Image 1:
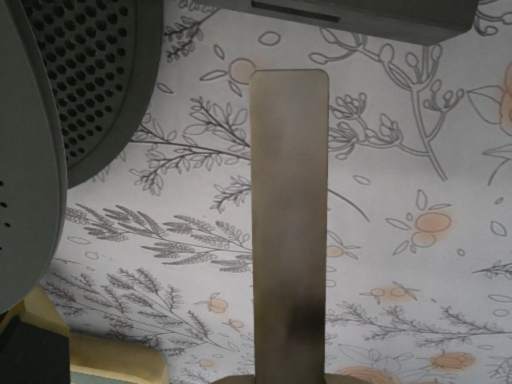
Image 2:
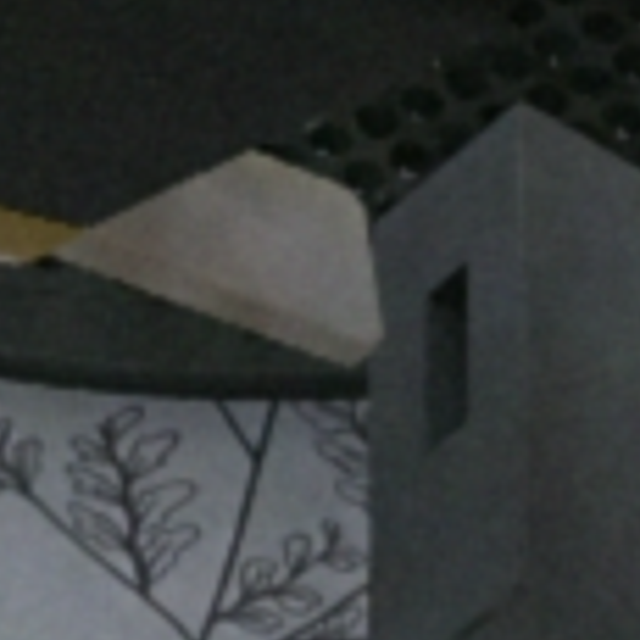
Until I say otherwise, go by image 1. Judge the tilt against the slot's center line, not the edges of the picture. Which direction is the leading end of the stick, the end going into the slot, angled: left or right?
left
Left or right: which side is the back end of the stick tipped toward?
Right
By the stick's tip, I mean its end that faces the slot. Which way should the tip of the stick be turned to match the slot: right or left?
Right
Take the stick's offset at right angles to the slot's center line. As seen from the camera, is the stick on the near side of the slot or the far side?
near
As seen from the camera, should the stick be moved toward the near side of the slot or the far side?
far
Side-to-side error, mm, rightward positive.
1 mm
